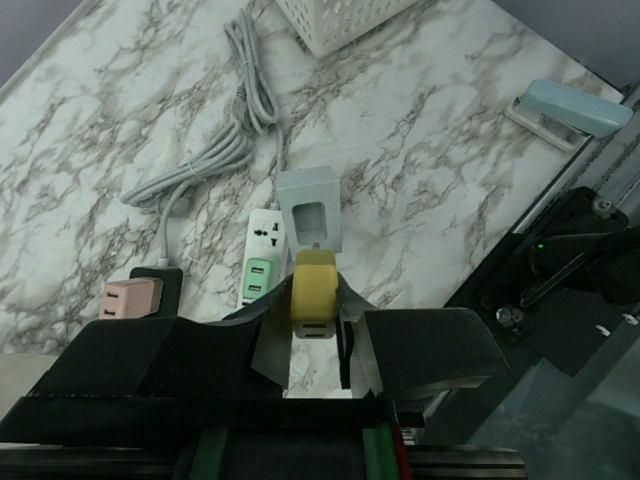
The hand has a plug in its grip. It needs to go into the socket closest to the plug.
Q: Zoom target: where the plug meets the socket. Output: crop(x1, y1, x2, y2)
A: crop(210, 170, 390, 350)
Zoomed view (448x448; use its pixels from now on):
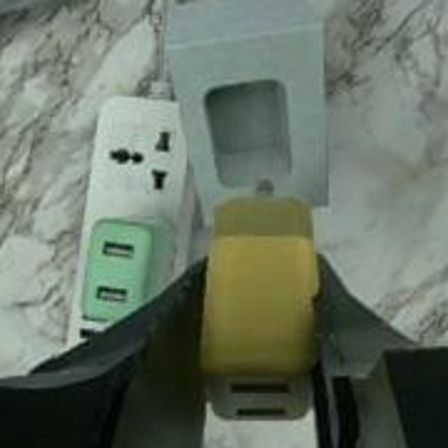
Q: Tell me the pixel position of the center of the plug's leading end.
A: x=263, y=193
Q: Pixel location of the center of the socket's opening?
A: x=250, y=137
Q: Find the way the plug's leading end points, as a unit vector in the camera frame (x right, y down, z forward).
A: [-0.01, -0.75, 0.66]
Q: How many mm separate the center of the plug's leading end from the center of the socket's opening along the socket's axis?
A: 35.7 mm
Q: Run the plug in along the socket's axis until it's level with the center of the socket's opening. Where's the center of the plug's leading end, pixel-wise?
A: x=250, y=137
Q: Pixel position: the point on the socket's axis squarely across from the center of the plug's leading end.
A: x=263, y=193
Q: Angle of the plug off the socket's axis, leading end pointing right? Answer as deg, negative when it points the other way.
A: 10
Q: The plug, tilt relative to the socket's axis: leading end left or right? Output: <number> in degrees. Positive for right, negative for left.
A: 10
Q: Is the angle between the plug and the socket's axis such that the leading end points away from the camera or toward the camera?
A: toward
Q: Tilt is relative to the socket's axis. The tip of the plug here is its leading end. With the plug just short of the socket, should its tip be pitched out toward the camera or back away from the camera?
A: Back away from the camera
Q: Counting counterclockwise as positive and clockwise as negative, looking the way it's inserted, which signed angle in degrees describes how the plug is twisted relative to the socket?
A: -6°
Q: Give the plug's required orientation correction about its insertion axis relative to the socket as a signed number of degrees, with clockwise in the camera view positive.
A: -6°
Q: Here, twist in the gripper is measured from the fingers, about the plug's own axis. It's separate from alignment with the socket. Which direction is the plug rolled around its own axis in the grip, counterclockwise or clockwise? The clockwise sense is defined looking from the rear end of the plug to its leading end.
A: clockwise
